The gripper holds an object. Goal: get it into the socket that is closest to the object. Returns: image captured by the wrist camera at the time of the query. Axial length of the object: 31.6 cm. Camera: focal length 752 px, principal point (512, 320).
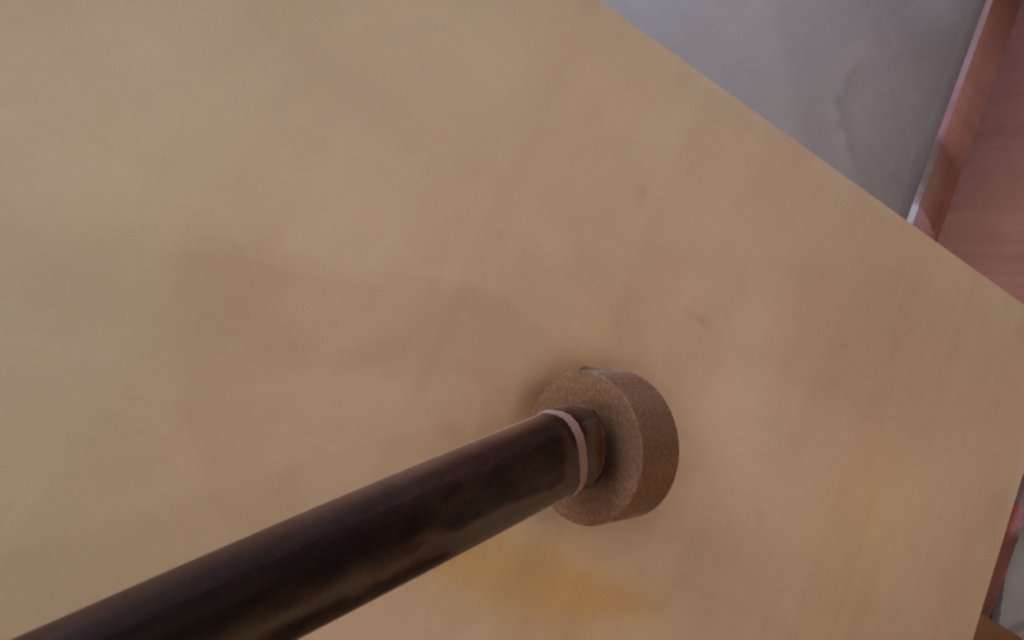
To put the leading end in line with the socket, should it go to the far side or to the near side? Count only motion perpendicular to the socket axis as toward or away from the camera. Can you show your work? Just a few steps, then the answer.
Leading end at (583, 440), socket at (580, 447)
Gap along the axis ≈ 7.2 mm
Pushed straight in, it lands at (596, 439)
Its miss has a component of 16.4 px to the near side
Scale that way ≈ 1.88 px/mm
Offset = 16.4 / 1.88 = 8.7 mm
=> far side

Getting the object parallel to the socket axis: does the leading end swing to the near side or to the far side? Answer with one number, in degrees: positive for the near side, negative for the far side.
4

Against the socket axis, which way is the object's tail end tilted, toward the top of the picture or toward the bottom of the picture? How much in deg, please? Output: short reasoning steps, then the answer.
Leading end at (583, 440)
50 mm back along its center line: (497, 482)
If it were straight, that would be at (484, 449)
The difference has a component of 33.5 px toward the bottom of the picture
At about 3.0 px/mm, that's 33.5 / 3.0 = 11.2 mm
Its tail end leans asin(11.2 / 50) = 13° that way, so its leading end points toward the top of the picture
=> 13 deg down

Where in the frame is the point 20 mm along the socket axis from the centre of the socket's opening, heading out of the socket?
(545, 450)

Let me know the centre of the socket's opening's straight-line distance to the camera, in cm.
30.6 cm
